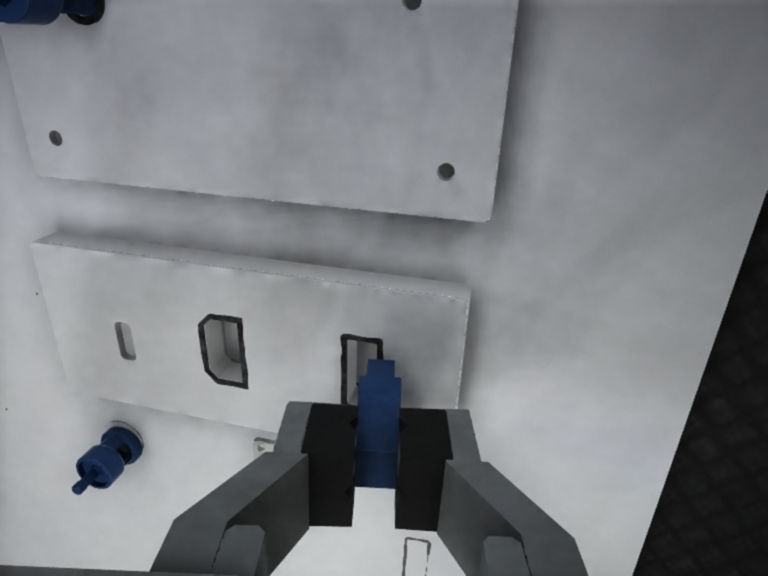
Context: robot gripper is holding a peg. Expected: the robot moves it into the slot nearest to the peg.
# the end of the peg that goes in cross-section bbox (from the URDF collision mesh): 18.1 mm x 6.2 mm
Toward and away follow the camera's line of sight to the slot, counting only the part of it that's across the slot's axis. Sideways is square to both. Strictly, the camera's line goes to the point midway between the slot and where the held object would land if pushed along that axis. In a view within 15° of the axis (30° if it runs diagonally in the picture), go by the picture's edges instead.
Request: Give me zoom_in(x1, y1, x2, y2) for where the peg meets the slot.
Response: zoom_in(290, 300, 480, 490)
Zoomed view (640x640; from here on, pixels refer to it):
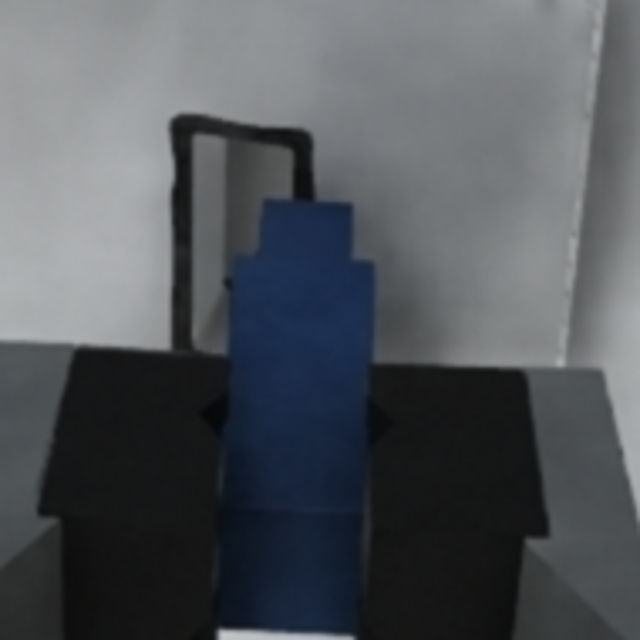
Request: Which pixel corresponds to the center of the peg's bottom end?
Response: (302, 307)
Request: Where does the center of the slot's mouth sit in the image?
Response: (240, 255)
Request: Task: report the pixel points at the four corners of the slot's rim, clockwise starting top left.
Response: (191, 132), (295, 148), (287, 372), (189, 353)
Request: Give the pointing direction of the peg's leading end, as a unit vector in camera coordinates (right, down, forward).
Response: [0.02, -0.43, 0.90]
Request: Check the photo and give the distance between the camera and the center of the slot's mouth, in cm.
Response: 13.0 cm
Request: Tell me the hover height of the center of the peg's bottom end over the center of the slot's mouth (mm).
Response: 2.2 mm
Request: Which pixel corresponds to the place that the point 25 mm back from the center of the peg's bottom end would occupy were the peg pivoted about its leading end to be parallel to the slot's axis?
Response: (198, 556)
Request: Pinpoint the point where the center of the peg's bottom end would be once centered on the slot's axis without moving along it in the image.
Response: (231, 272)
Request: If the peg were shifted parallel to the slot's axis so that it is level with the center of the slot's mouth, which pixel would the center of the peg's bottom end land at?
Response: (309, 290)
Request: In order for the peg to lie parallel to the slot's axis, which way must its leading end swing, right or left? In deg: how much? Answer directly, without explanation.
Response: Right, 11.6°
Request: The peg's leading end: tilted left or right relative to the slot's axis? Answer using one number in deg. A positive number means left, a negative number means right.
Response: 11.6
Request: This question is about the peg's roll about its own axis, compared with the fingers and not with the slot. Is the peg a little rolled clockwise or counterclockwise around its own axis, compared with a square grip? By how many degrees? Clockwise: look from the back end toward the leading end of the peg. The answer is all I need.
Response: Counterclockwise, 0.1°
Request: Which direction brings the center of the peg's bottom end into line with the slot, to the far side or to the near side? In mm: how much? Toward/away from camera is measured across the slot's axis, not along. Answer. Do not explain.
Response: Near side, 0.2 mm
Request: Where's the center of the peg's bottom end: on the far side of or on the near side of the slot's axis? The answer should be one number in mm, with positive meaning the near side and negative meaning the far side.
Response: -0.2
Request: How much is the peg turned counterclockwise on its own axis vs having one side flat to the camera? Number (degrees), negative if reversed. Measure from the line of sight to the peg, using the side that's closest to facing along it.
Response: 0.1
